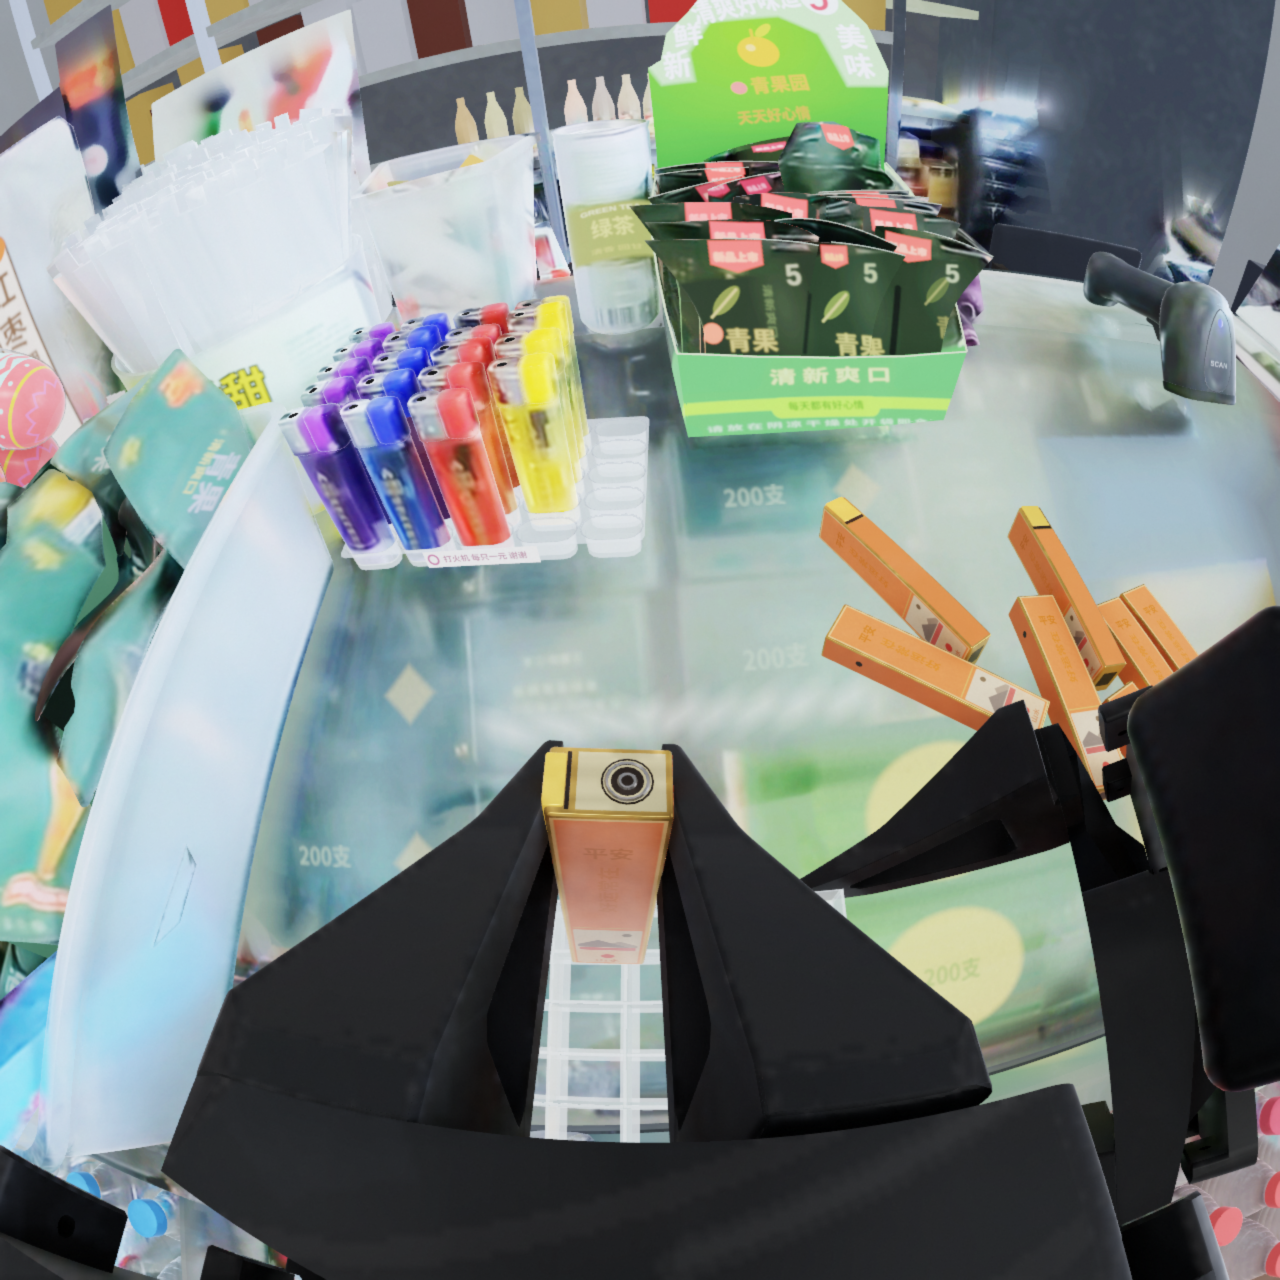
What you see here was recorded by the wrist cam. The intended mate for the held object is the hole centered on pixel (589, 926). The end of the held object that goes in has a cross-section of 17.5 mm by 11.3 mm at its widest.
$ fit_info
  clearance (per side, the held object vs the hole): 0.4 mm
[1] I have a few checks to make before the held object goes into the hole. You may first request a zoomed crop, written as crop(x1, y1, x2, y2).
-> crop(470, 810, 710, 1050)
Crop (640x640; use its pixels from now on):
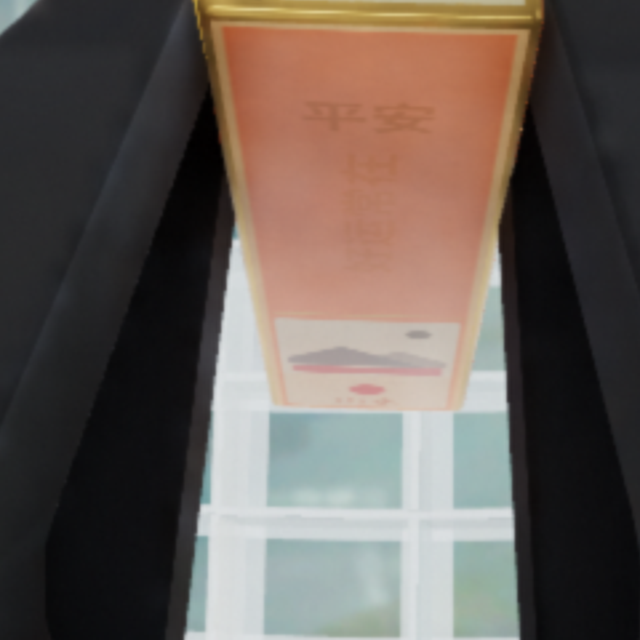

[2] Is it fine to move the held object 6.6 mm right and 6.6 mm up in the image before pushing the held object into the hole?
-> No. That move goes the wrong way. Tilt the held object's tail end 7 degrees left and 6 degrees down in the image, pivoting on its bottom. Shift the held object 6.6 mm left and 6.6 mm up in the image. Then guide it straight in.

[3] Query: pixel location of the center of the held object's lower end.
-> x=368, y=353

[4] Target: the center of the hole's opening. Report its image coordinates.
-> x=318, y=310

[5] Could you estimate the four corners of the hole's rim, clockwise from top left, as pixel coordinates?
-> x=229, y=249, x=408, y=247, x=409, y=371, x=226, y=372

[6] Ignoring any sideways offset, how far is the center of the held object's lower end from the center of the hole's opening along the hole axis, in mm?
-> Can't tell exactly from nearly end-on: roughly 6 to 25 mm. A look from the side would settle it.

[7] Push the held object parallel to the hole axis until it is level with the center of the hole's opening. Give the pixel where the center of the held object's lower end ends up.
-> x=383, y=374

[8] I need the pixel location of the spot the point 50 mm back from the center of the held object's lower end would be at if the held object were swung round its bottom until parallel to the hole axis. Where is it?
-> x=272, y=220
